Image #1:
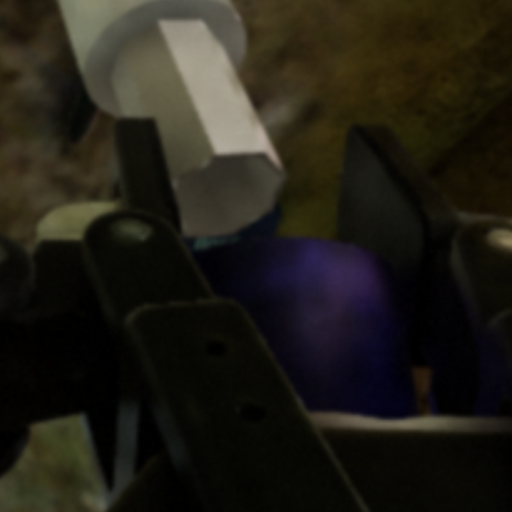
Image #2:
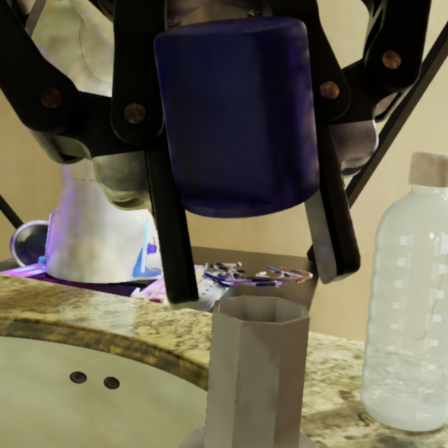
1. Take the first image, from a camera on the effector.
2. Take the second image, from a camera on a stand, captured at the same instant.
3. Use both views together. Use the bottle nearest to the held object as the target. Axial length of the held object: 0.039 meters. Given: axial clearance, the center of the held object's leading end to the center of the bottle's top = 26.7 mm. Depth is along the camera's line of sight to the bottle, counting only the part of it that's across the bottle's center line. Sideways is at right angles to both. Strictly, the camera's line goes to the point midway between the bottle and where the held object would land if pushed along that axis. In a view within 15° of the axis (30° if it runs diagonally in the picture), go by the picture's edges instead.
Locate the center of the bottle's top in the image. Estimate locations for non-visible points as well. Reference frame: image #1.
[224, 196]
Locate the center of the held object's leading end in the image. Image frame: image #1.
[272, 283]
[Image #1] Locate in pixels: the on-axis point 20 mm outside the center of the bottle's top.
[264, 290]
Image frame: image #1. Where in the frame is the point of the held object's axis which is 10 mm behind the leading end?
[280, 351]
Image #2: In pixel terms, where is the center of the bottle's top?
[261, 308]
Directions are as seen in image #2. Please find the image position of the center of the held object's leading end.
[248, 189]
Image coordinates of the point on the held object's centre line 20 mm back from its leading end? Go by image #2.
[239, 109]
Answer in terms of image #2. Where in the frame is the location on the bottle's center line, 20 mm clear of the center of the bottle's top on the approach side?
[268, 224]
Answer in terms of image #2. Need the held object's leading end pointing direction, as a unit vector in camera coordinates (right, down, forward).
[0.08, 0.90, 0.42]
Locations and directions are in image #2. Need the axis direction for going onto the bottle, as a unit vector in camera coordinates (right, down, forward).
[-0.08, 0.99, 0.14]
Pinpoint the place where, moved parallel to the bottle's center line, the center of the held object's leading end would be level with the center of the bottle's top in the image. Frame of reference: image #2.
[241, 294]
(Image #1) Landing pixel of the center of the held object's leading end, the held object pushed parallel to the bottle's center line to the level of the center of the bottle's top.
[215, 152]
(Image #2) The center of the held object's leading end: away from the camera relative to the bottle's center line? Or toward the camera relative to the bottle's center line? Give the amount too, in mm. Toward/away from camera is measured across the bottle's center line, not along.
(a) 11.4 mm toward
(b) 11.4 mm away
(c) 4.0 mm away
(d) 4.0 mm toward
b
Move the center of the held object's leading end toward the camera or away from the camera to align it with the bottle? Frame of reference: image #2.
toward
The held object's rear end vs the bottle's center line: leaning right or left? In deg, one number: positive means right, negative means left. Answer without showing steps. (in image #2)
-10
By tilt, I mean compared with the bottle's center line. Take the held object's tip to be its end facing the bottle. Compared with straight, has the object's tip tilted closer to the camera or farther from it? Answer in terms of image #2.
Farther from the camera.
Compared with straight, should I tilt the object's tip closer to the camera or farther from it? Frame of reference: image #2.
Closer to the camera.
